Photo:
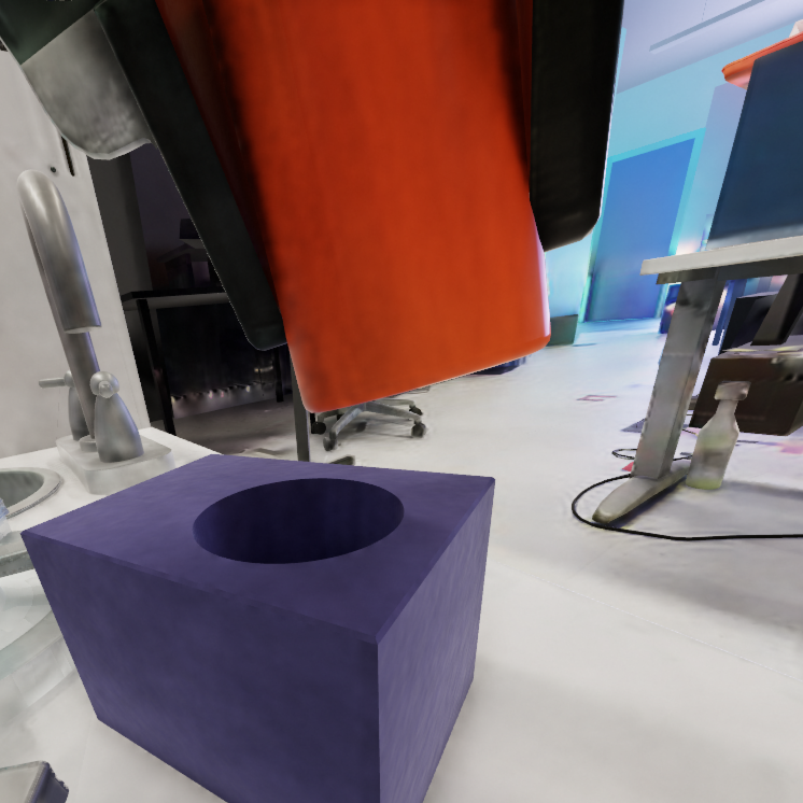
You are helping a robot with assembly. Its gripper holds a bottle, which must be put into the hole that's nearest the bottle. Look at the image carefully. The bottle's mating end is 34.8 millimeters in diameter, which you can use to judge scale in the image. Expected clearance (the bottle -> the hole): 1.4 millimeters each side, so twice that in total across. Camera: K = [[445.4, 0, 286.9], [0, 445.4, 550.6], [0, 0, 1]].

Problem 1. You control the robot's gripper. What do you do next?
Tilt the bottle's tail end 10 degrees to the right and 7 degrees nearer to the camera, pivoting on its lower end. Shift the bottle 20 mm to the left and 1 mm further from the camera. Then guide it straight in.
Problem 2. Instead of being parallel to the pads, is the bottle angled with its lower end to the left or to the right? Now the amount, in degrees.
Right, 1 degree
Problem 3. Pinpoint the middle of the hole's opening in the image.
(296, 512)
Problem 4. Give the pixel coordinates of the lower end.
(417, 383)
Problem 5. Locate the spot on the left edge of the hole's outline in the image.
(196, 517)
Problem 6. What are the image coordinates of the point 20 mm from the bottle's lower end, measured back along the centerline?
(391, 232)
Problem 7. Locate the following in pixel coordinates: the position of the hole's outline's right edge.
(403, 506)
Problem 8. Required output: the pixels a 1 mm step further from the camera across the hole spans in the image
2.2
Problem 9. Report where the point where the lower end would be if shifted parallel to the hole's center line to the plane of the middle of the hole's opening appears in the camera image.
(414, 509)
